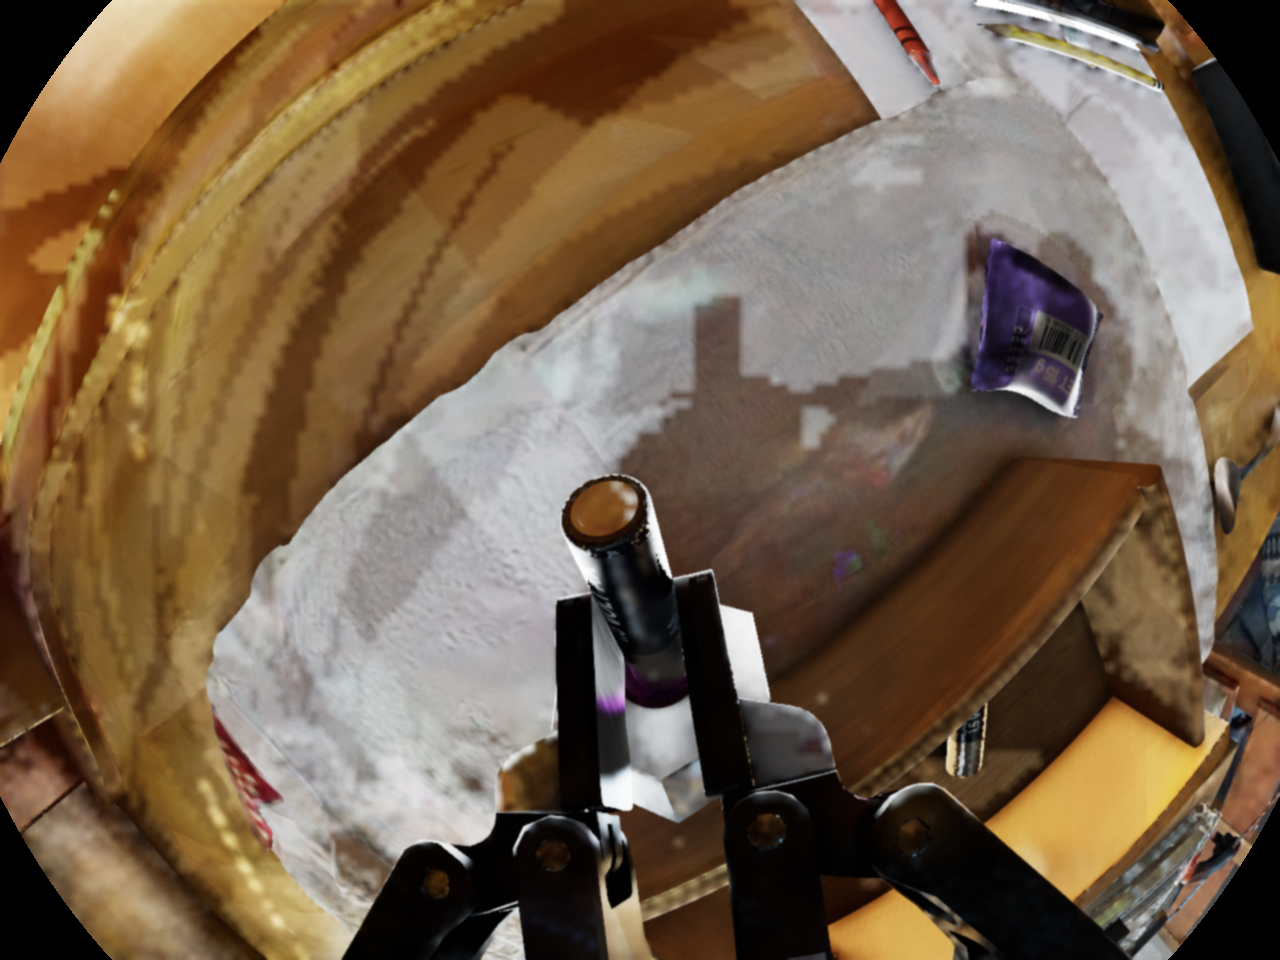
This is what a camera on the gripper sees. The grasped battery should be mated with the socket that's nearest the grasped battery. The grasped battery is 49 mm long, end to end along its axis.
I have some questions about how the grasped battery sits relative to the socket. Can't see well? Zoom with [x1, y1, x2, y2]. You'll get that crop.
[470, 440, 840, 810]
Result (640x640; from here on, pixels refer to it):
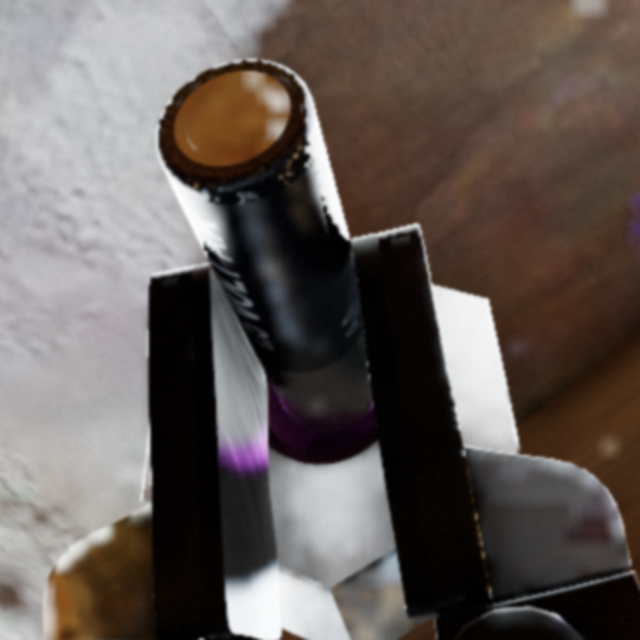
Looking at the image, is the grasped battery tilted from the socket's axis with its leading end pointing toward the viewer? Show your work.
Leading end at (332, 384)
30 mm back along its center line: (291, 253)
If it were straight, that would be at (291, 214)
The difference has a component of 34.8 px toward the viewer
At about 7.06 px/mm, that's 34.8 / 7.06 = 4.9 mm
Its tail end leans asin(4.9 / 30) = 9° that way, so its leading end points away from the viewer
Answer: no
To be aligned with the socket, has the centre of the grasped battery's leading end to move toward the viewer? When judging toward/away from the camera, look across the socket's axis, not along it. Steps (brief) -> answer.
Leading end at (332, 384), socket at (324, 398)
Gap along the axis ≈ 1.5 mm
Pushed straight in, it lands at (334, 391)
Its miss has a component of 4.5 px away from the viewer
Scale that way ≈ 6.41 px/mm
Offset = 4.5 / 6.41 = 0.7 mm
Answer: yes
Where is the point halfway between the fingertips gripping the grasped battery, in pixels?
(302, 289)
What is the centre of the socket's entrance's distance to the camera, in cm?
10.9 cm
